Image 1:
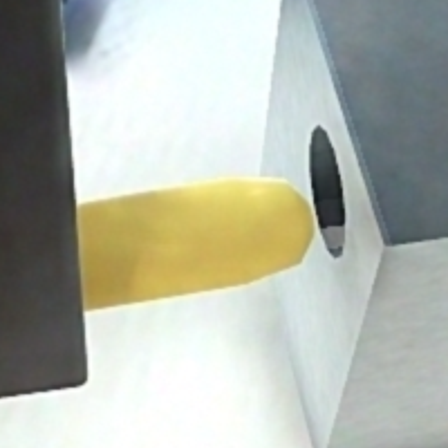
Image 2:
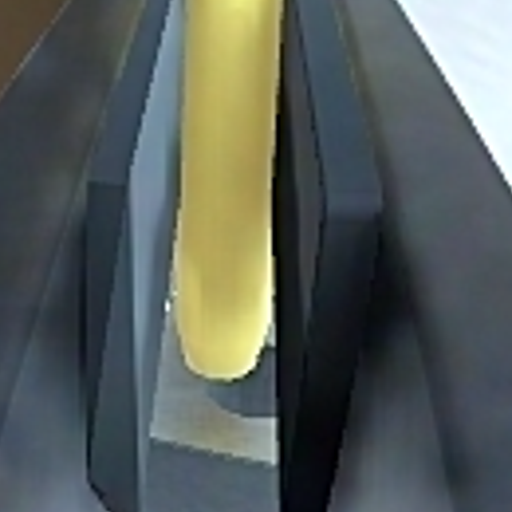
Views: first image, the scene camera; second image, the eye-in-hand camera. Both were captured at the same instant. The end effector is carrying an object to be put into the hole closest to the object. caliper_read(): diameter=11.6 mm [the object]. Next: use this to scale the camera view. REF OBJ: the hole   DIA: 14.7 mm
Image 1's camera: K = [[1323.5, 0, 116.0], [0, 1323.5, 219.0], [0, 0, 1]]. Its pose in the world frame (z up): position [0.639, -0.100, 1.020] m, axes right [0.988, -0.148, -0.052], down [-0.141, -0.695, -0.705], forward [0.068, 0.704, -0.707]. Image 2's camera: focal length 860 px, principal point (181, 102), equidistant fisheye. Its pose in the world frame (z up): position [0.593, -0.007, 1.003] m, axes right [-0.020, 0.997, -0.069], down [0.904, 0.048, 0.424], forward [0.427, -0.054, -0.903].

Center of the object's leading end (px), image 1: (309, 218)
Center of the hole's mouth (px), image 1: (326, 192)
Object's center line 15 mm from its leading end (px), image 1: (169, 243)
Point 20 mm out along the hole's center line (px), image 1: (144, 218)
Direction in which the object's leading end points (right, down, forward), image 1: [0.98, -0.17, 0.06]
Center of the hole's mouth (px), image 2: (258, 379)
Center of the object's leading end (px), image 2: (220, 367)
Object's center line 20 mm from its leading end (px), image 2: (226, 236)
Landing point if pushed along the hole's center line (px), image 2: (219, 385)
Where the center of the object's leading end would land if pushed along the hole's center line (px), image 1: (340, 214)
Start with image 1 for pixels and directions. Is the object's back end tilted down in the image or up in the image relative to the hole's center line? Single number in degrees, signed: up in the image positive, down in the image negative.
-2
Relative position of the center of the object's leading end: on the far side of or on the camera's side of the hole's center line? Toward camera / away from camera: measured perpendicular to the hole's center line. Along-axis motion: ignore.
Camera's side
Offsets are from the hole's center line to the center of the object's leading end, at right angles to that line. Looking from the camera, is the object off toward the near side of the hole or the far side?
Near side
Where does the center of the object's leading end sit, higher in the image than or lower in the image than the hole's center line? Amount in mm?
2.6 mm lower
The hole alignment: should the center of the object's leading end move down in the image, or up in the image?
Up
